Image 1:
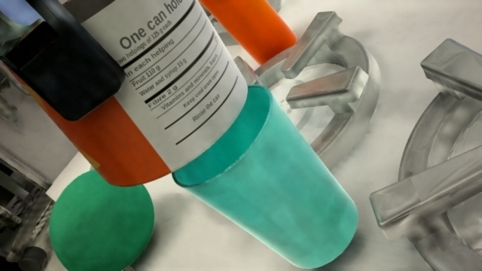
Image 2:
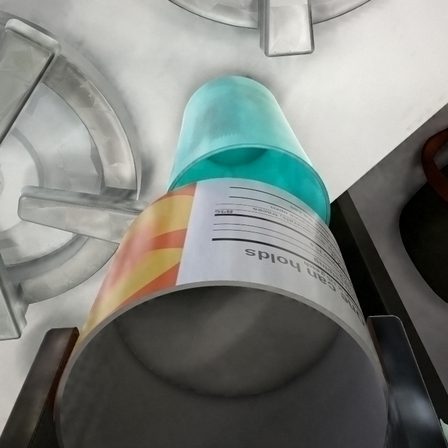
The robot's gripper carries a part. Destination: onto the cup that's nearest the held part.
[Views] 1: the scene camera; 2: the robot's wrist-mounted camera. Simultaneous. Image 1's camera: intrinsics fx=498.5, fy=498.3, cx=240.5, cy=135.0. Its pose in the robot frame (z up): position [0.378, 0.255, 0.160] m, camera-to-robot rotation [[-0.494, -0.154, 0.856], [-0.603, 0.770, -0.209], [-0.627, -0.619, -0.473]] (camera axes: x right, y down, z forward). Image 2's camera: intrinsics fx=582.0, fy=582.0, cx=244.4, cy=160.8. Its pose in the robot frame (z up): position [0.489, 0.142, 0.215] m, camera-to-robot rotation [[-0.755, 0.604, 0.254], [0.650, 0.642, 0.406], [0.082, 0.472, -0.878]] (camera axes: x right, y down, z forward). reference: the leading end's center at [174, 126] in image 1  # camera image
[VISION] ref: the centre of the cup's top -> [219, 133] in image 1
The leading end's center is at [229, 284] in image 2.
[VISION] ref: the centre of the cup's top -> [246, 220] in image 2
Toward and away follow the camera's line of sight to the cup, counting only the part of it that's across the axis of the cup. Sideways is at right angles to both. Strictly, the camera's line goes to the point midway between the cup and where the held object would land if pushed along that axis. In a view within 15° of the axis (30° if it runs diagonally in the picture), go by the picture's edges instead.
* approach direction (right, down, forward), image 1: [0.63, 0.62, 0.47]
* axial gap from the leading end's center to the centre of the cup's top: 9.6 mm
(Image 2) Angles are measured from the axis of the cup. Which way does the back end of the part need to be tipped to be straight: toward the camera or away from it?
The back end needs to be tipped away from the camera.
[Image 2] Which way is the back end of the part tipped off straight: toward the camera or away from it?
The back end is tipped toward the camera.
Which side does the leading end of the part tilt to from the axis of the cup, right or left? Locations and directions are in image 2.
right
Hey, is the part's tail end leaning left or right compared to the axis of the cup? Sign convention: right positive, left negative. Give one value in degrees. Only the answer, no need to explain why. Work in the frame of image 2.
-3
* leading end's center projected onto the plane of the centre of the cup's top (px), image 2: [227, 263]
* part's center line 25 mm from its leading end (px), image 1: [136, 74]
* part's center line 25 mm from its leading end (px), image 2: [227, 337]
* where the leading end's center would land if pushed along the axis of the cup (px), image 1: [191, 142]
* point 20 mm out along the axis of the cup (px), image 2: [253, 264]
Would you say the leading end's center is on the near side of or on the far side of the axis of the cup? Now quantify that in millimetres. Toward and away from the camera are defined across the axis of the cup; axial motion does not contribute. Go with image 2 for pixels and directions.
14.2 mm to the far side
